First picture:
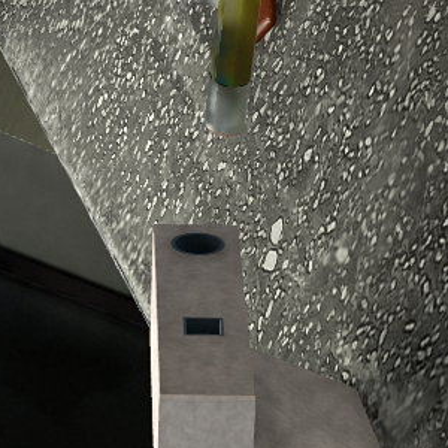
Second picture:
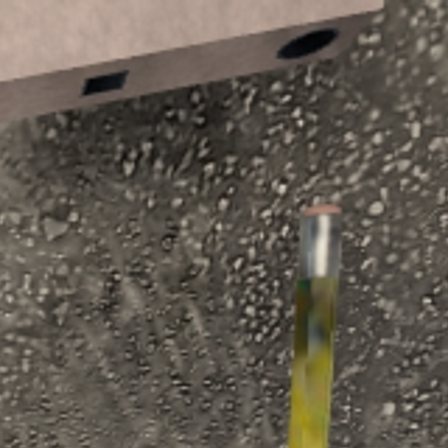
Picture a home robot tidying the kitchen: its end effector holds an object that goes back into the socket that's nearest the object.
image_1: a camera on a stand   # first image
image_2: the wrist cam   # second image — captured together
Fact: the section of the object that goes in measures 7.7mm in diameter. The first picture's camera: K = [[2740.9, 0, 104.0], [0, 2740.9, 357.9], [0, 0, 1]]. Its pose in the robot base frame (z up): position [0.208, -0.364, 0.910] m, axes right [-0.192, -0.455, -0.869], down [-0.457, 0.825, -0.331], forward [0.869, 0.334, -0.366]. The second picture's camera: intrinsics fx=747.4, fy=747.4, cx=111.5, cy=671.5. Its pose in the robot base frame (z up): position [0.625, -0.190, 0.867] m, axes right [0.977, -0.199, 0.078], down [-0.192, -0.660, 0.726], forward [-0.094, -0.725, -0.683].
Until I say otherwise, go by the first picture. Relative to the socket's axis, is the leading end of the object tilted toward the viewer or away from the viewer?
away

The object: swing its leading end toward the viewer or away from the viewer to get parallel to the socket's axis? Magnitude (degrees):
toward, 10°

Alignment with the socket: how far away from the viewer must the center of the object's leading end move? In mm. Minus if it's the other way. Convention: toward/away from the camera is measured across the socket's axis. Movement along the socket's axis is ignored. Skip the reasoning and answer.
-1

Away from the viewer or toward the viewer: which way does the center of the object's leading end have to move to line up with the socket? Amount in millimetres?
toward, 1 mm

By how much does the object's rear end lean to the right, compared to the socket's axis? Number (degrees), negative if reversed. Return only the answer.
4

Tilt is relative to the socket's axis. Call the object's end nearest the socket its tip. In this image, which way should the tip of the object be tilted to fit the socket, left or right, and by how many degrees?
Right, 4 degrees

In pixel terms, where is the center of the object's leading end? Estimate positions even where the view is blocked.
x=223, y=130

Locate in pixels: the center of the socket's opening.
x=197, y=243

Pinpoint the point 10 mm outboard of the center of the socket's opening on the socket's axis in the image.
x=199, y=195

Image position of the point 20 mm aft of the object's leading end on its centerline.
x=235, y=37

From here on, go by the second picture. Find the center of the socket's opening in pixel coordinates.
x=307, y=44

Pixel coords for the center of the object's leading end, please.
x=320, y=207

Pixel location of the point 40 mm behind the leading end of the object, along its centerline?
x=306, y=440

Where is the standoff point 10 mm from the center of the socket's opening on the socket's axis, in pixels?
x=315, y=116

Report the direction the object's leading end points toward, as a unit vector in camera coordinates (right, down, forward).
[-0.04, -0.92, -0.38]

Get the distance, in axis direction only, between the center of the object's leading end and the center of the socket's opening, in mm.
23 mm

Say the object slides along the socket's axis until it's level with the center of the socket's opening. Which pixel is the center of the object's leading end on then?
x=304, y=55

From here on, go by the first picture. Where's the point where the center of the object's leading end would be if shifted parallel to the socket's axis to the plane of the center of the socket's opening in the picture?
x=219, y=241
